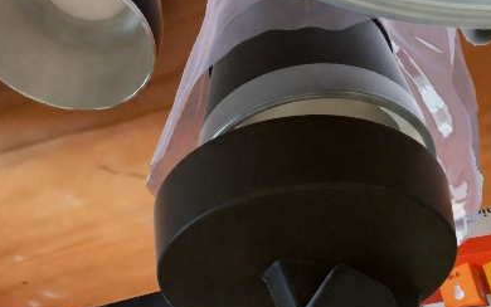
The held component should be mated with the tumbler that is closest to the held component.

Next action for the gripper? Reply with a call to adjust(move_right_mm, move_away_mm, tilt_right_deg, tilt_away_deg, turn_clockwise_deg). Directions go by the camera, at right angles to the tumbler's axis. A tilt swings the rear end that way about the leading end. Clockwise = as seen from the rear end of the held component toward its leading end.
adjust(4.8, 7.4, 0, 0, 0)

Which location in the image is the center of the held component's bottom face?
(304,220)

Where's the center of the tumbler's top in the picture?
(317,185)

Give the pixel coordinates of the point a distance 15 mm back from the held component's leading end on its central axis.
(309,271)

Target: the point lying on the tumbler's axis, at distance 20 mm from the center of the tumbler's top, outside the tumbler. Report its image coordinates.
(325,243)

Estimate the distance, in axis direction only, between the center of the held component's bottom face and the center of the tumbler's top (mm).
16.8

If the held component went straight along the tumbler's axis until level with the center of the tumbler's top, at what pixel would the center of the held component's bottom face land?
(298,171)
